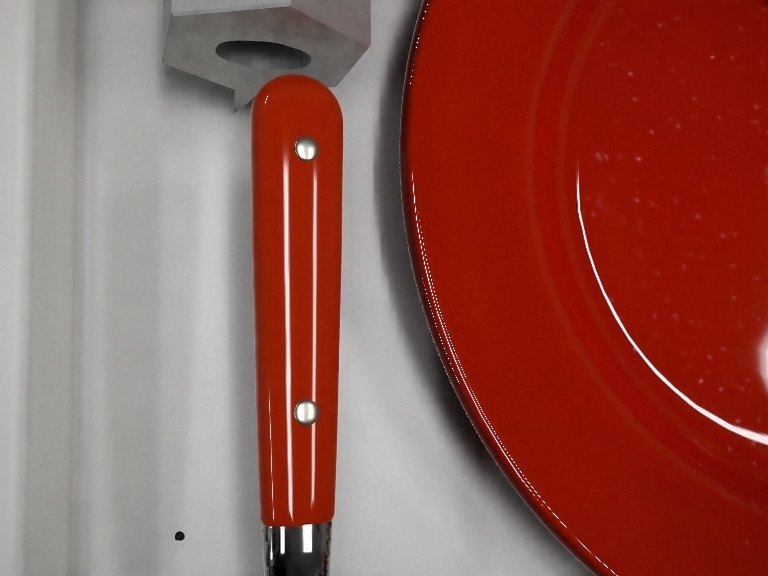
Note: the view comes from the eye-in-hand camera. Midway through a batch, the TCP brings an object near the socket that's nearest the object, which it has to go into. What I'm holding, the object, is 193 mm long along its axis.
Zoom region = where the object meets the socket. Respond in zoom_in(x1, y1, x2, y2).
zoom_in(60, 0, 490, 430)
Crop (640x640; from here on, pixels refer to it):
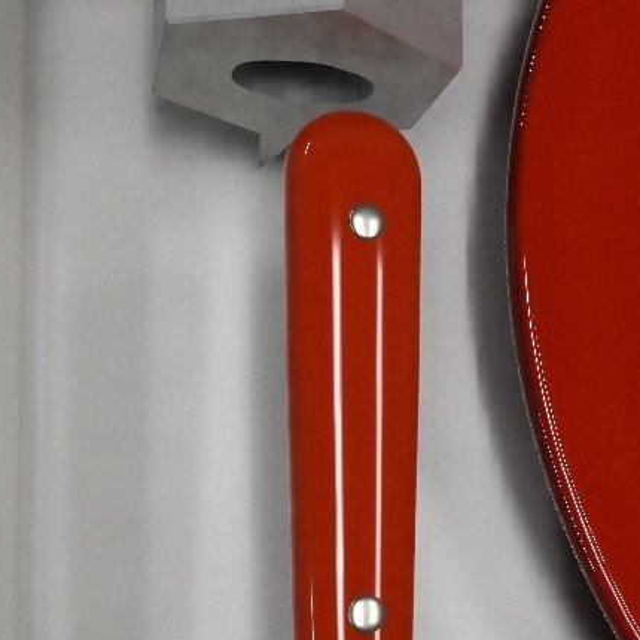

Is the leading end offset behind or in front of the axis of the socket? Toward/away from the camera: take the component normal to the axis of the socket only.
in front

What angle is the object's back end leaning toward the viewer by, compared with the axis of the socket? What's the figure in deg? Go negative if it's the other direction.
1

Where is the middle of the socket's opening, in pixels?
(303, 83)

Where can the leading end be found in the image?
(353, 113)

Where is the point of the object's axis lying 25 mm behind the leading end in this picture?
(353, 292)

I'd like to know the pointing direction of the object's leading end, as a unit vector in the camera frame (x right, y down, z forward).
[-0.01, -0.99, 0.12]

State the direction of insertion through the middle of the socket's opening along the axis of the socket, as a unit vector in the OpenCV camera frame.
[-0.01, -0.99, 0.11]

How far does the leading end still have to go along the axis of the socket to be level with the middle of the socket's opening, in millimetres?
7.3 mm

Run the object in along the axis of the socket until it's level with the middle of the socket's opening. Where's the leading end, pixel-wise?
(353, 62)

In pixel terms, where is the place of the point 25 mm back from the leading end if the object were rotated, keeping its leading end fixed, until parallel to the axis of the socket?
(353, 293)
